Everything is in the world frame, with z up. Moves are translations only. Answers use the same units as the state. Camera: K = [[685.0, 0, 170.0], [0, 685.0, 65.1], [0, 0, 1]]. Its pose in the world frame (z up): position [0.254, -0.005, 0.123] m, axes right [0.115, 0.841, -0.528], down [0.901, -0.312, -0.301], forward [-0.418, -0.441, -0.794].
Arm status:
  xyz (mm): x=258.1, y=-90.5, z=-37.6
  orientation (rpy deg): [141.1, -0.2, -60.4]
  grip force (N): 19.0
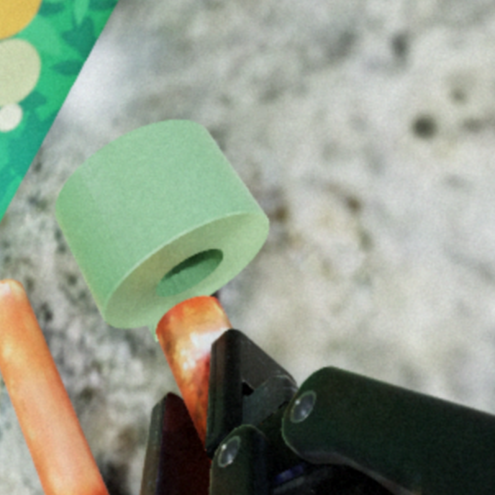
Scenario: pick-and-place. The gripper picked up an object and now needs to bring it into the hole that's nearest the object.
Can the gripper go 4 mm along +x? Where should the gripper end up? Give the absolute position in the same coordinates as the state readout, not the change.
x=262.1, y=-90.5, z=-37.6
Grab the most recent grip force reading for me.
19.0 N
